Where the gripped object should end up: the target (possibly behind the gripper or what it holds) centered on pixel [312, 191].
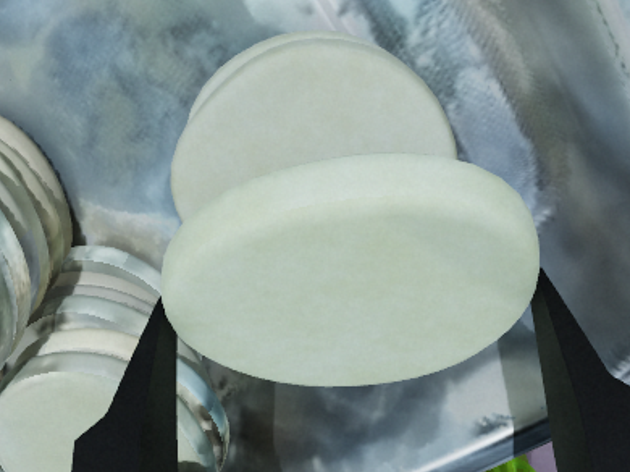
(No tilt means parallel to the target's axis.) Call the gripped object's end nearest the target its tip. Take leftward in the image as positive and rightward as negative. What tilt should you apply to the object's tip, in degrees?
-4°

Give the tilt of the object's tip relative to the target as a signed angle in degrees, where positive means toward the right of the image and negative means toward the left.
-4°

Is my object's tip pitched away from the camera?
No.

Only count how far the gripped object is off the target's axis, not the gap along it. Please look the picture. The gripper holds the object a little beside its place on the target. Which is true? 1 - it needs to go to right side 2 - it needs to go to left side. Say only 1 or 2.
2
